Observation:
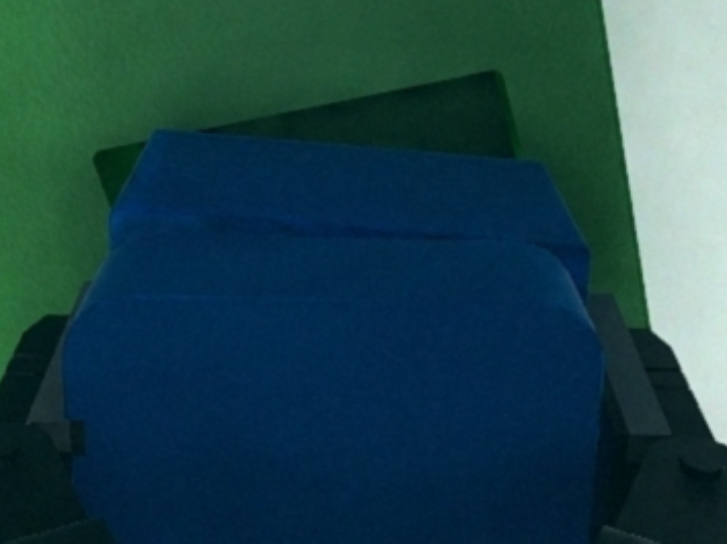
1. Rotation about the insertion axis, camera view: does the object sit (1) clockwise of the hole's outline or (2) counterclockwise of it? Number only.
1
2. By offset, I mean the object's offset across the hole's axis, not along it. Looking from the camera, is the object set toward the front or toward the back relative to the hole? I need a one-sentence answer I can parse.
It is set toward the back.
